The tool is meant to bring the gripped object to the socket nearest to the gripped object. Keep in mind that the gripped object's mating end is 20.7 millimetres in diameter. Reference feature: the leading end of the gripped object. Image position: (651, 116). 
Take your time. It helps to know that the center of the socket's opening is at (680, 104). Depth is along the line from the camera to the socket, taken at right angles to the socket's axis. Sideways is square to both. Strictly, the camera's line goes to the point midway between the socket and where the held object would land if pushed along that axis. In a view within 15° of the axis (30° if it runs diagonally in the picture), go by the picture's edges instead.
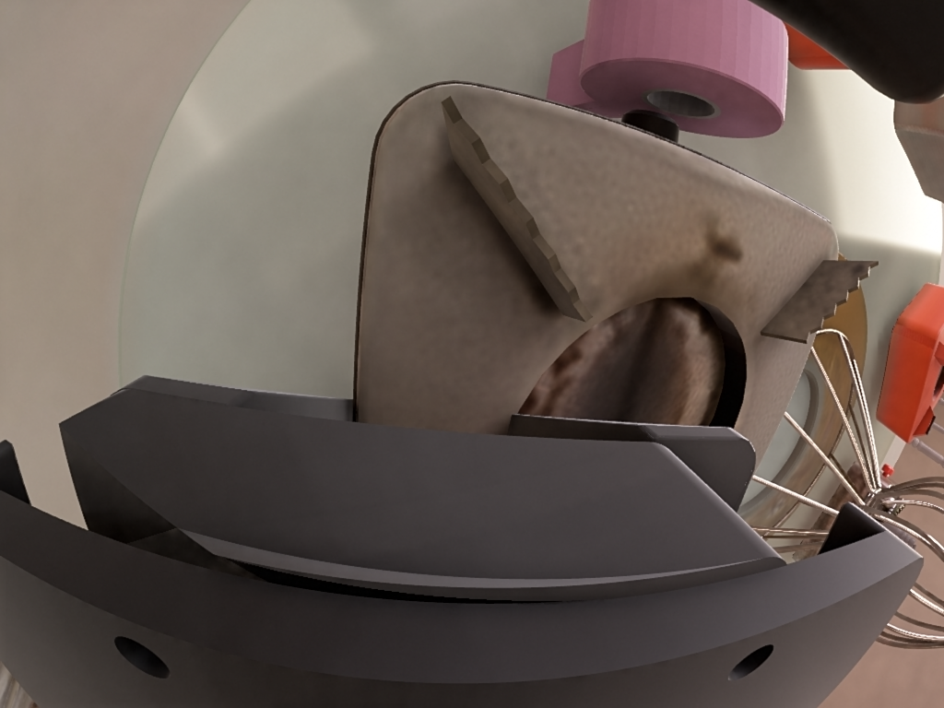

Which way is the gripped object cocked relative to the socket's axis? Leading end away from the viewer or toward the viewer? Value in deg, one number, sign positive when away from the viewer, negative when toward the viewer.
-3
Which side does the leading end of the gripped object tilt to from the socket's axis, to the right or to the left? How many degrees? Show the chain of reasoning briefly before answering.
Leading end at (651, 116)
50 mm back along its center line: (624, 255)
If it were straight, that would be at (627, 256)
The difference has a component of 3.1 px to the left
At about 2.88 px/mm, that's 3.1 / 2.88 = 1.1 mm
Its rear end leans asin(1.1 / 50) = 1° that way, so its leading end points to the right
Answer: Right, 1°
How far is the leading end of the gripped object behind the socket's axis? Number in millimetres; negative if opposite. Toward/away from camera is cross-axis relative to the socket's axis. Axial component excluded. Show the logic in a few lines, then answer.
Leading end at (651, 116), socket at (680, 104)
Gap along the axis ≈ 4.0 mm
Pushed straight in, it lands at (653, 105)
Its miss has a component of 7.1 px away from the viewer
Scale that way ≈ 0.9 px/mm
Offset = 7.1 / 0.9 = 7.9 mm
Answer: 7.9
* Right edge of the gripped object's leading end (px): (679, 122)
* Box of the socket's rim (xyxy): [647, 91, 714, 116]
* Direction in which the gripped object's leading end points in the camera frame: [0.15, -0.91, -0.39]
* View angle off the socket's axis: 71°
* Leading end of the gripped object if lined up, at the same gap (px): (679, 115)
